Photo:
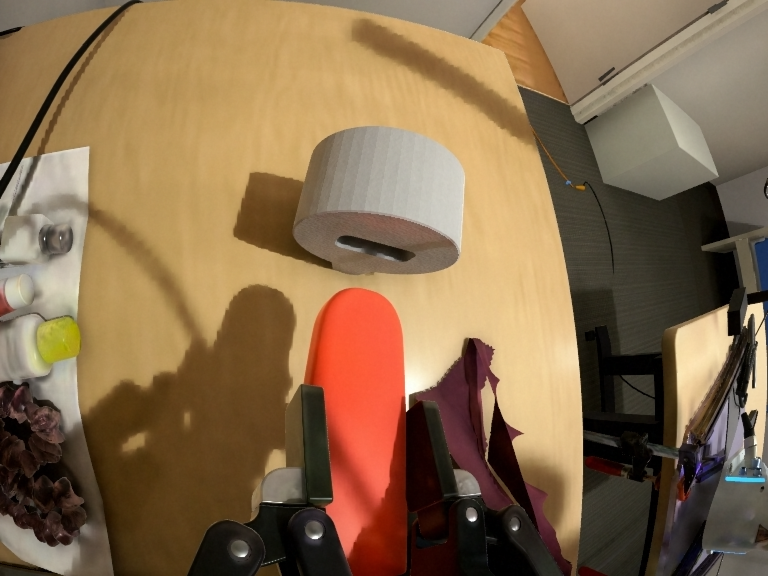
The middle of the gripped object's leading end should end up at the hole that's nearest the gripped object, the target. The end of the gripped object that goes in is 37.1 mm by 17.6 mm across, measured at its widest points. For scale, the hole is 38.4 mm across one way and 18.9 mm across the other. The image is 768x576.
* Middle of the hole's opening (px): (375, 249)
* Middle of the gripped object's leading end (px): (360, 295)
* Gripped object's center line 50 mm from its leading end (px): (353, 417)
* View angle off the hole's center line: 70.5°
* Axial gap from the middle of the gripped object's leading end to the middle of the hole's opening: 26.8 mm
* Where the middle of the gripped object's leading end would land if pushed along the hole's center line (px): (370, 235)
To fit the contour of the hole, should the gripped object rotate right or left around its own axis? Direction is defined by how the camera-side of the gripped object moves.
Left
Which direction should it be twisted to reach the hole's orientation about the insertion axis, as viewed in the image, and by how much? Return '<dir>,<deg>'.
counterclockwise,6.4
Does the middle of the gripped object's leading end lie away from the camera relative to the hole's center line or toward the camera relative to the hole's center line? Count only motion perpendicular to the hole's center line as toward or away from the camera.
Toward
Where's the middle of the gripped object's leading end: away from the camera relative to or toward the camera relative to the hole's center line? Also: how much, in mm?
Toward, 17.4 mm
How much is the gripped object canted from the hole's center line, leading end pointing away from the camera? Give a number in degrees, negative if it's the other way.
+13.3
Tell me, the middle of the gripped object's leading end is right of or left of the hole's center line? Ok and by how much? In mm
Left, 3.3 mm
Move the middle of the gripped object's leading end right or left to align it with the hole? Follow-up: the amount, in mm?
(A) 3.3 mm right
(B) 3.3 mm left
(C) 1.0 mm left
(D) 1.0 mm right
A
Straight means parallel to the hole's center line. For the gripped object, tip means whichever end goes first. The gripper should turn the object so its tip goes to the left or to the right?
So the tip goes to the right.
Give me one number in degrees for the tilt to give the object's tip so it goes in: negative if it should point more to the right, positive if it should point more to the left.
-4.6°
